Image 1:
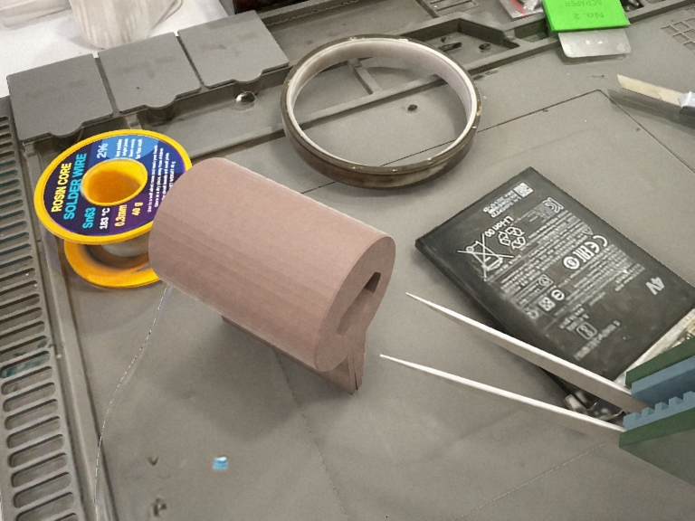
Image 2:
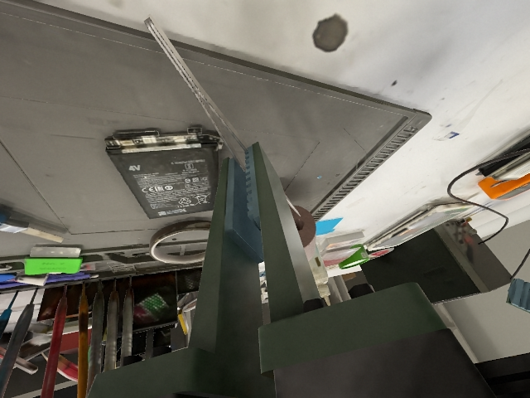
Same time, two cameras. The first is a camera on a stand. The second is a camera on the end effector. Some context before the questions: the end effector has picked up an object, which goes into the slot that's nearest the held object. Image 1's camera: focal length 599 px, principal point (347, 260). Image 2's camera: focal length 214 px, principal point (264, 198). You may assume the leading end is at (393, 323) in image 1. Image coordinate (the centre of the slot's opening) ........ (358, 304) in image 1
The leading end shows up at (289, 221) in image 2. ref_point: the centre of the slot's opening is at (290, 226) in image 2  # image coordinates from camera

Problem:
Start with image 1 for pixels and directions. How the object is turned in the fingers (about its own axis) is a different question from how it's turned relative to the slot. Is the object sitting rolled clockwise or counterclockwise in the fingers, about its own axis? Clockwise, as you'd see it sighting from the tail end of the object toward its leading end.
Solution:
counterclockwise
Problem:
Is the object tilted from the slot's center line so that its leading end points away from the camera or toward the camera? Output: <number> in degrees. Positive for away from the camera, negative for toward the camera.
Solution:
-10.5
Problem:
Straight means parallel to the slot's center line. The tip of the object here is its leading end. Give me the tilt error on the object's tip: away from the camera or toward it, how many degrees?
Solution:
Toward the camera, 10.5°
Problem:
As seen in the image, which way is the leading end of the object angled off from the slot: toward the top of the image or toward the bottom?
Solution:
bottom
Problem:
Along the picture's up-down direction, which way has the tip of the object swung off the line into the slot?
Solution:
Downward
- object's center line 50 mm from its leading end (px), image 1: (584, 402)
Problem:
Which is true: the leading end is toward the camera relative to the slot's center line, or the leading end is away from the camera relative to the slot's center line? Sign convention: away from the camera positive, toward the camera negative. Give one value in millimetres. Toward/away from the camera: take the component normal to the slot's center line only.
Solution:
+0.4
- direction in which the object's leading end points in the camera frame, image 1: [-0.92, -0.37, 0.15]
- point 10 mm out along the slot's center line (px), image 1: (392, 321)
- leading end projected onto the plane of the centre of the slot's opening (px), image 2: (290, 226)
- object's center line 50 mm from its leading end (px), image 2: (264, 185)
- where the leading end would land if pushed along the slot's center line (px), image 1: (358, 305)
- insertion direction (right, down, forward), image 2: [0.20, 0.47, 0.86]
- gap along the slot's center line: 10.4 mm
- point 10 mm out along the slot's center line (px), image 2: (289, 222)
